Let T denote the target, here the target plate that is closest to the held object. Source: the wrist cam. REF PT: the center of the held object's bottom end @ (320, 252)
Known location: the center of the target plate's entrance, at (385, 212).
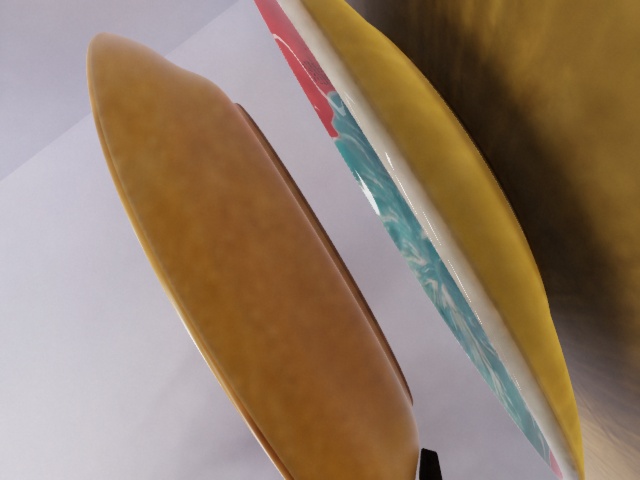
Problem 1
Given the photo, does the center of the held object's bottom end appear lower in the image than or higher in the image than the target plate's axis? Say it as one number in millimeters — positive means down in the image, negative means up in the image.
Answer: 0.4
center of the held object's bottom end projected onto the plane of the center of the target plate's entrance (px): (387, 212)
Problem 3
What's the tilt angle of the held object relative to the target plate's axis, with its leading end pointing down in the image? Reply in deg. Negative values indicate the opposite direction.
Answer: 1
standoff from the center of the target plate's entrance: 33.1 mm
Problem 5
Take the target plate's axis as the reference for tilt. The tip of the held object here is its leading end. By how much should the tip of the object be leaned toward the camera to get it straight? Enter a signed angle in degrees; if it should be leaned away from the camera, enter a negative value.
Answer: 13°
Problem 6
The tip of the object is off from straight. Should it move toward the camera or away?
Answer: toward
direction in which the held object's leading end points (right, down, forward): [0.86, -0.50, 0.08]
